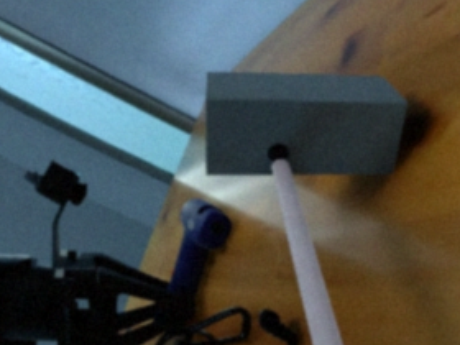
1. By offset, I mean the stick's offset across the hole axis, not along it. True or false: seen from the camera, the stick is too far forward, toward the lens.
False
